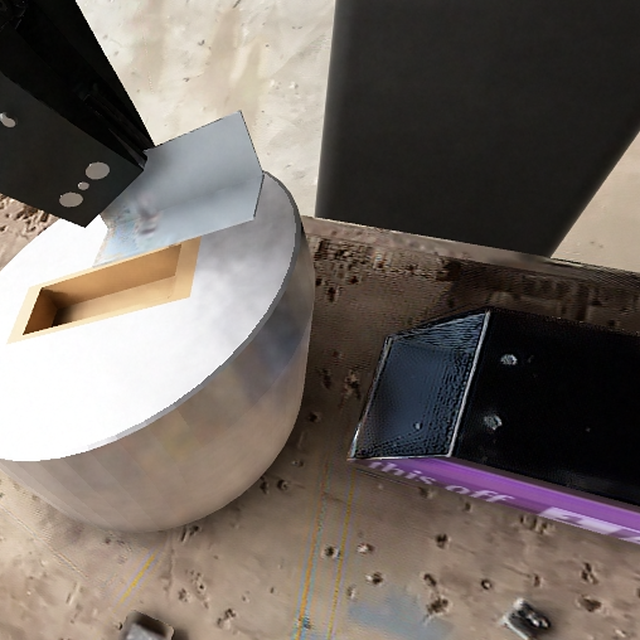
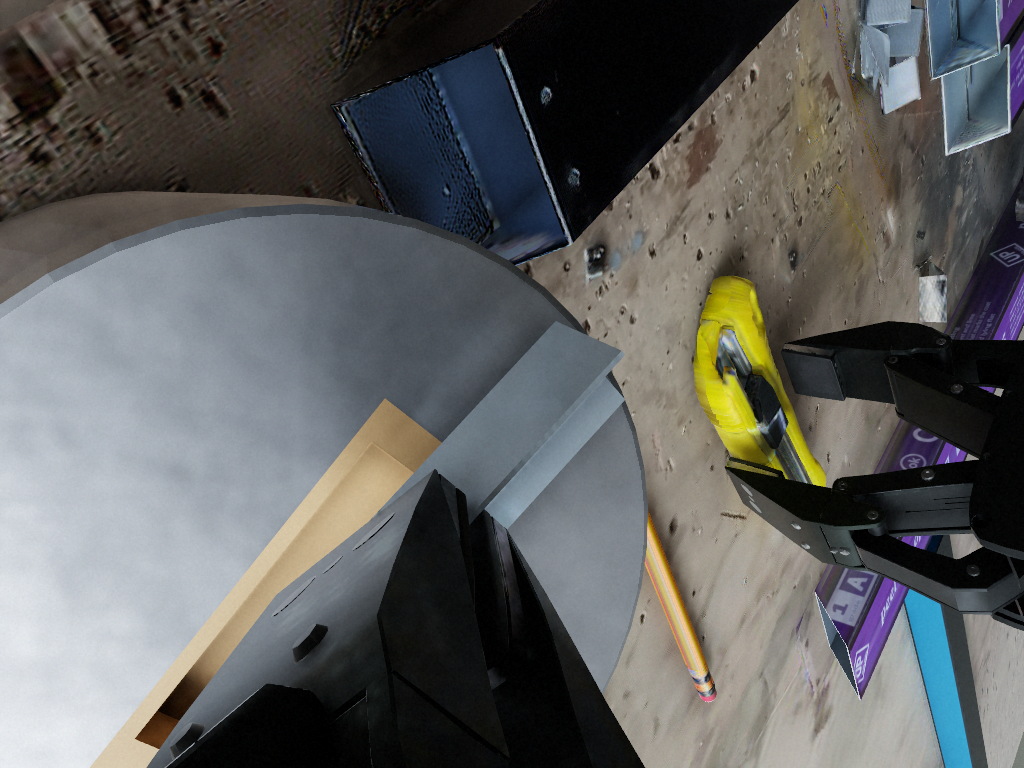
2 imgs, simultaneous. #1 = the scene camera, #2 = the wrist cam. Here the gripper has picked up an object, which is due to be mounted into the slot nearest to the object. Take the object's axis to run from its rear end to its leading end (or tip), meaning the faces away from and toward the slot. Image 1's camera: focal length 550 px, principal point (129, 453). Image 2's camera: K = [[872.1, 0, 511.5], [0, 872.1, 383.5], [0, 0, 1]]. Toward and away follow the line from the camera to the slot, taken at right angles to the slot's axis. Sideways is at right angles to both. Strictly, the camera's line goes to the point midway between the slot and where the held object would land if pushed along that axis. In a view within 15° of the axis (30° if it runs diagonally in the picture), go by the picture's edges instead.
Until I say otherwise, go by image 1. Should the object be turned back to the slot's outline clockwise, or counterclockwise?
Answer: counterclockwise

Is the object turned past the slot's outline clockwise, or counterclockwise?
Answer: clockwise

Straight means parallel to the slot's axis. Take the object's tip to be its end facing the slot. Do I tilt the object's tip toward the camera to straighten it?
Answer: No.

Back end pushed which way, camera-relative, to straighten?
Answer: Toward the camera.

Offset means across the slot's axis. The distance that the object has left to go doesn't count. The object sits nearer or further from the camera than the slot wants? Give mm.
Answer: Nearer, 14.3 mm.

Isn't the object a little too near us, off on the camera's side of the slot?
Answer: Yes

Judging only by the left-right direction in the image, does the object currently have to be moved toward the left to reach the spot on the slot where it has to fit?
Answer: Yes

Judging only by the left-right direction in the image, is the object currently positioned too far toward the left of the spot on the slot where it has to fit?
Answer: No
